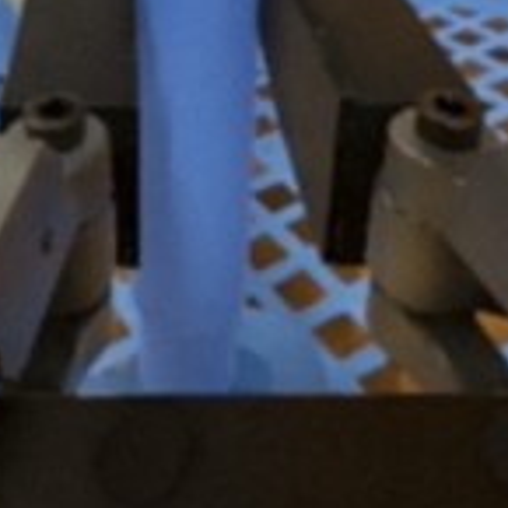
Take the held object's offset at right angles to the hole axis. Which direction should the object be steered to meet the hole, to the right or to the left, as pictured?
It should be steered to the right.
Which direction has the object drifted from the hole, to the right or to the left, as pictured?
It has drifted to the left.
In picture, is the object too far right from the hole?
No
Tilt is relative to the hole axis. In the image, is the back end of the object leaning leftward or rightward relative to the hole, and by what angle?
Rightward, 7°
